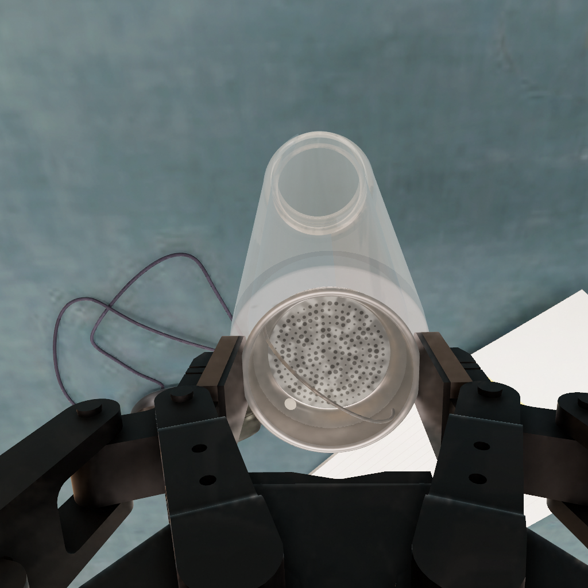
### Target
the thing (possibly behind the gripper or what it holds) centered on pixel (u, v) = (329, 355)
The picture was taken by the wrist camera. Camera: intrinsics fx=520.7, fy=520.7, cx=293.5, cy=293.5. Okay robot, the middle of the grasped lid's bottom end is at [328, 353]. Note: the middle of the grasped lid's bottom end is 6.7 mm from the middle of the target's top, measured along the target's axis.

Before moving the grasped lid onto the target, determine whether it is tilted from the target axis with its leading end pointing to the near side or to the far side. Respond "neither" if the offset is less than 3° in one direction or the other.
far side
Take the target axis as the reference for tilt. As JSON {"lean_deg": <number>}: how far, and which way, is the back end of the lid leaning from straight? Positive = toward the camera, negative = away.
{"lean_deg": 13}
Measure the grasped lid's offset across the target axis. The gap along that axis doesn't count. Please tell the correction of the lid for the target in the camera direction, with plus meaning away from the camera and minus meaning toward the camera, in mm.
+5.8 mm
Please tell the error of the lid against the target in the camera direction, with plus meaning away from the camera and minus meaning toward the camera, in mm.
-5.8 mm
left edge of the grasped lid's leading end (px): [261, 357]
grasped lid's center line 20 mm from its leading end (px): [330, 383]
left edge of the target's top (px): [228, 361]
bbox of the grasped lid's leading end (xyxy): [261, 289, 396, 413]
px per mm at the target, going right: 3.0
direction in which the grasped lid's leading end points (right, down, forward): [0.04, -0.30, 0.95]
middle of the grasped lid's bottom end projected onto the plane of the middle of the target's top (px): [328, 341]
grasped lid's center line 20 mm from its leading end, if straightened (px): [331, 396]
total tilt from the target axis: 13°
